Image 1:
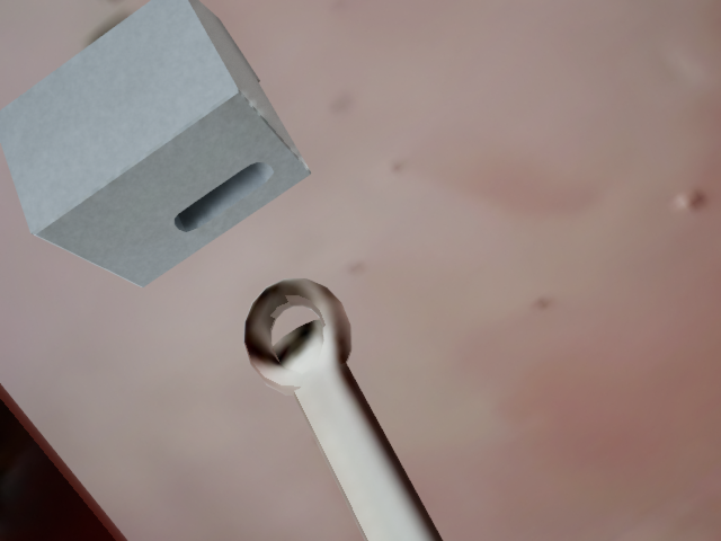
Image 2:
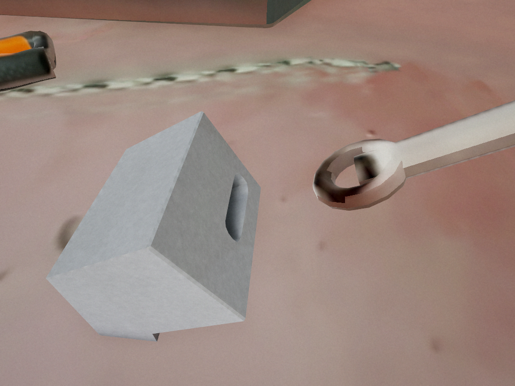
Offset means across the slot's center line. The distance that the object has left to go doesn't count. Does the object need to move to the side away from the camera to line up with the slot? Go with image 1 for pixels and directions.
No
